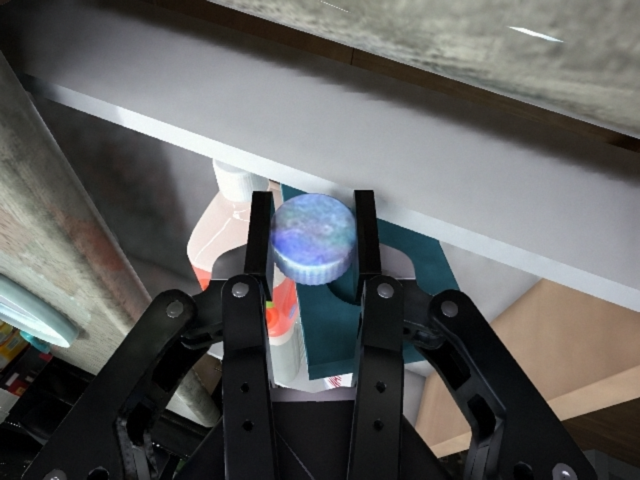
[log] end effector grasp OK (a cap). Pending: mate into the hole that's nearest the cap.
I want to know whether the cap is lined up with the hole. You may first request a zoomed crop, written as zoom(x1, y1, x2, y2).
zoom(160, 160, 410, 410)
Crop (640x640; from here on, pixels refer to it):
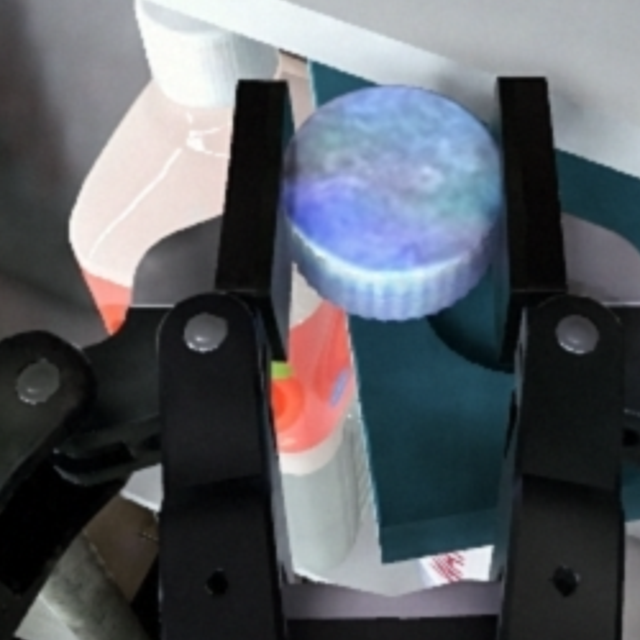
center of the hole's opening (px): (516, 285)
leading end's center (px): (392, 223)
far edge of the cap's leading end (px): (401, 134)
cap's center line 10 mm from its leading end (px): (392, 189)
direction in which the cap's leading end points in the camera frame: [-0.01, 0.50, 0.87]
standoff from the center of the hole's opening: 23.9 mm
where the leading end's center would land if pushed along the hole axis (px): (396, 304)
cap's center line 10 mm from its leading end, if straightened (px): (391, 182)

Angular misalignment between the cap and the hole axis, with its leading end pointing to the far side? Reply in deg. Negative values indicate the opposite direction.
7

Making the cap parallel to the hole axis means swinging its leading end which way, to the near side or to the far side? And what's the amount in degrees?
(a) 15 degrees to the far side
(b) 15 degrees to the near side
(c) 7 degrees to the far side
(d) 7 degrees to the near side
d

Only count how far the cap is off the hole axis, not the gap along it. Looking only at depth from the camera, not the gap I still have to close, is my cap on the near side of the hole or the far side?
It's on the near side.
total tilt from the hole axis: 7 degrees
